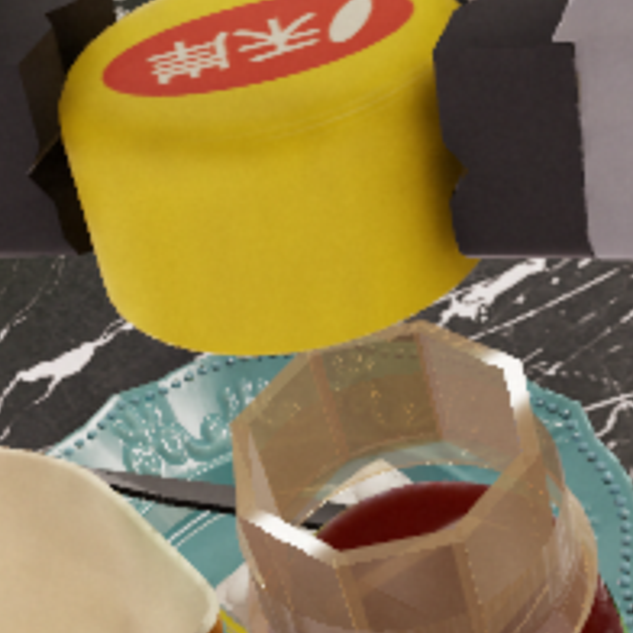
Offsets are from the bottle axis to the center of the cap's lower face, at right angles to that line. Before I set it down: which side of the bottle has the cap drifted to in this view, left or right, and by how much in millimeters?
Left, 2 millimeters

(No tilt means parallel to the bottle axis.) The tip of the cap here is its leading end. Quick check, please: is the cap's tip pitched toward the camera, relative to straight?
Yes

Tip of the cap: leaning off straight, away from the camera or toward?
Toward

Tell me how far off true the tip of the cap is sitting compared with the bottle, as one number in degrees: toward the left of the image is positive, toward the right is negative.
4°

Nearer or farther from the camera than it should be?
farther

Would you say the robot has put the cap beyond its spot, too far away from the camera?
Yes

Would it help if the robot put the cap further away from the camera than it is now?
No
